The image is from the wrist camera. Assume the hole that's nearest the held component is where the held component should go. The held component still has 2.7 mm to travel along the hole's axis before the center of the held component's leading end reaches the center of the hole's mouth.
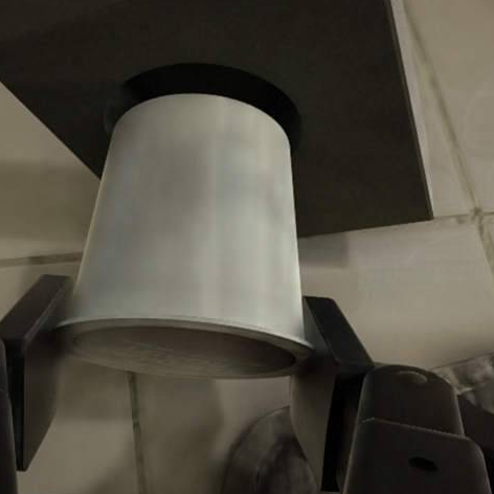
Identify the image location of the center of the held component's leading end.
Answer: [201, 142]
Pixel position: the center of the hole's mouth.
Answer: [202, 132]
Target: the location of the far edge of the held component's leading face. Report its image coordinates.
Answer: [197, 182]
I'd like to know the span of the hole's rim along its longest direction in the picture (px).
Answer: 199
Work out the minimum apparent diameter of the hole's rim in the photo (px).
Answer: 120
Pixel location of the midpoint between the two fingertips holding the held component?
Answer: [184, 331]
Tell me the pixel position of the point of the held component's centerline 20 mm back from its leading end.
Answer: [193, 231]
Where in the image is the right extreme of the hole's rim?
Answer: [301, 140]
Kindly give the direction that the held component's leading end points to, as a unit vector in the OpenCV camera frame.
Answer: [0.08, -0.95, 0.31]
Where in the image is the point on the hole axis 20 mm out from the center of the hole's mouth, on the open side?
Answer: [195, 216]
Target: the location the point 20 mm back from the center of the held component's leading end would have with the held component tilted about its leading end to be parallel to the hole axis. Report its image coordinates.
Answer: [194, 227]
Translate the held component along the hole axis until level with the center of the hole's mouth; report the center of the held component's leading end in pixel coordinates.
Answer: [202, 131]
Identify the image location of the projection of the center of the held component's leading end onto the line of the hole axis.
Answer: [201, 142]
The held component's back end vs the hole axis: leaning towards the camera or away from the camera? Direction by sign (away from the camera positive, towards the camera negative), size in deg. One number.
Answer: 4.7
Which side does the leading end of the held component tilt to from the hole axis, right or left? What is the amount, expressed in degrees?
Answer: 0.2° right
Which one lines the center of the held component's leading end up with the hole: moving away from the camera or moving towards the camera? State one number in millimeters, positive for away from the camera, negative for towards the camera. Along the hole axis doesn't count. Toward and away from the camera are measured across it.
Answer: 0
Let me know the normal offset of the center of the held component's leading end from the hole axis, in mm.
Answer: 0
